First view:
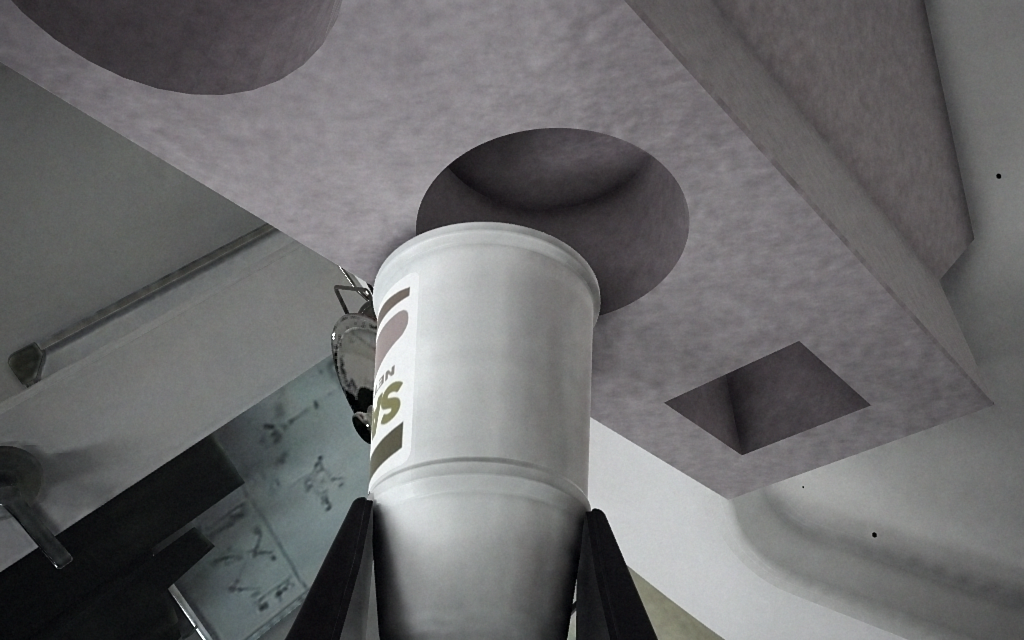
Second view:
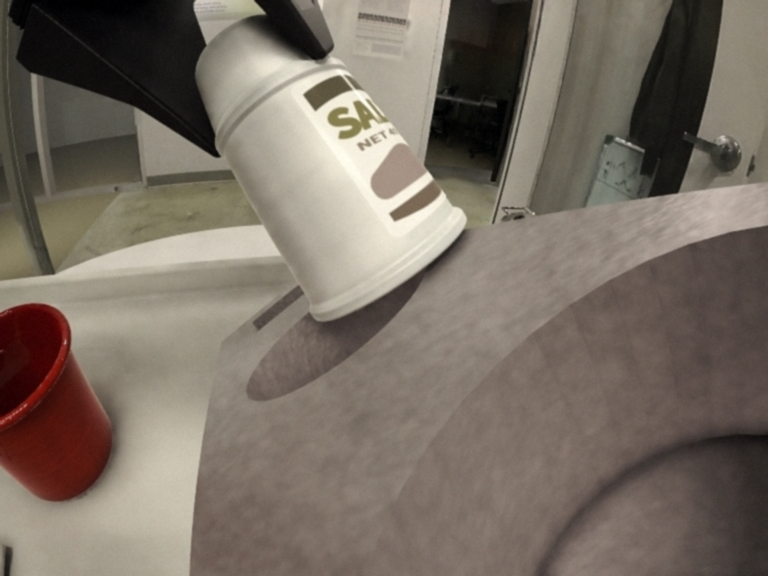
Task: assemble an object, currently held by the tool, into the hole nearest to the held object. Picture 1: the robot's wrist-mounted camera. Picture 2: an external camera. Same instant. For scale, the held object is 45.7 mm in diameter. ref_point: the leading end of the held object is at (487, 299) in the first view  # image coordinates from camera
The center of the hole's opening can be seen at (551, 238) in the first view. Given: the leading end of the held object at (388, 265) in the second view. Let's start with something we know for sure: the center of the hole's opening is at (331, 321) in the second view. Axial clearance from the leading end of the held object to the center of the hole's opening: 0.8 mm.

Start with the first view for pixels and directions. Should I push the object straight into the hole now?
Not yet. Move the object 12.7 mm right and 16.8 mm toward the camera. Then guide it straight in.
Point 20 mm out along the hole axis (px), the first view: (555, 321)
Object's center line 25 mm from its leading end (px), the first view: (484, 405)
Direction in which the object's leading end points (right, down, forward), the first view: [0.00, -0.79, 0.61]
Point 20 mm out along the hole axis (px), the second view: (278, 251)
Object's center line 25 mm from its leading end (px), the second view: (332, 182)
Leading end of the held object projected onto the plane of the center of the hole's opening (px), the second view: (390, 267)
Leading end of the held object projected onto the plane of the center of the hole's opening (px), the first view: (487, 296)
